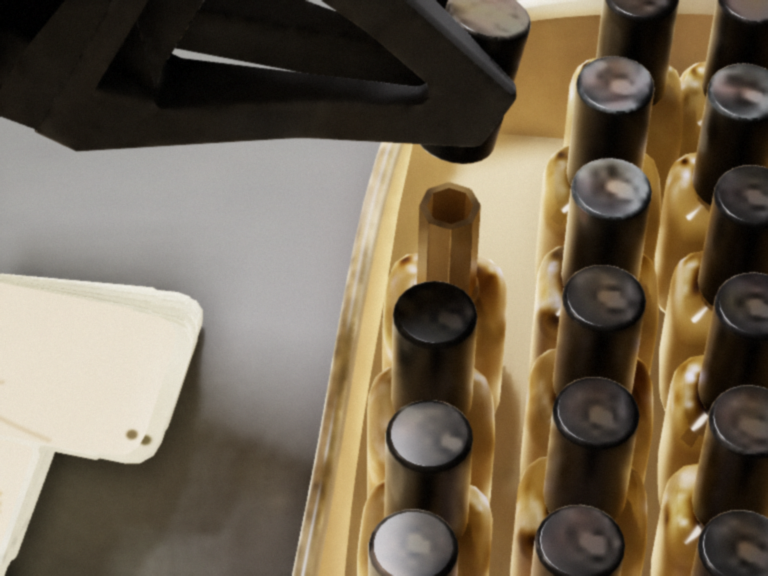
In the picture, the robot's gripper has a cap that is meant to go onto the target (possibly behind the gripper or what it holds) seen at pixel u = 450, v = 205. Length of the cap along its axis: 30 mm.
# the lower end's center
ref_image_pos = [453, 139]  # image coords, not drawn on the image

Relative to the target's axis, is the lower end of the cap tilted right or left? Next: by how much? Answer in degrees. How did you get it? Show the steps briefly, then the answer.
Lower end at [453, 139]
20 mm back along its center line: [477, 54]
If it were straight, that would be at [456, 67]
The difference has a component of 20.6 px right
At about 5.52 px/mm, that's 20.6 / 5.52 = 3.7 mm
Its top leans asin(3.7 / 20) = 11° that way, so its lower end points left
Answer: Left, 11°

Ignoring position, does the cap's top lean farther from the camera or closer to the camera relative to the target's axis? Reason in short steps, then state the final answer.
If it were straight, the cap would be seen about 41° from end-on
It's seen about 53° from end-on
Its top leans 53 - 41 = 12° farther from the camera, so its lower end points closer to the camera
Answer: Farther

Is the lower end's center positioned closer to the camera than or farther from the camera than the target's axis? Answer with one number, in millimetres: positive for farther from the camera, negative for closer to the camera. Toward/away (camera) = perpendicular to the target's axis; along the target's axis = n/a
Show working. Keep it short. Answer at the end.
Lower end at [453, 139], target at [450, 205]
Gap along the axis ≈ 19.9 mm
Pushed straight on, it lands at [450, 206]
Its miss has a component of 0.6 px closer to the camera
Scale that way ≈ 4.01 px/mm
Offset = 0.6 / 4.01 = 0.1 mm
Answer: -0.1

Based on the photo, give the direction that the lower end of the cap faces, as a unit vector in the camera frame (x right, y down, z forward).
[-0.20, 0.73, 0.65]

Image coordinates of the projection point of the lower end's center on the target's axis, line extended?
[453, 138]

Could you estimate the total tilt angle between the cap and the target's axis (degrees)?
16°
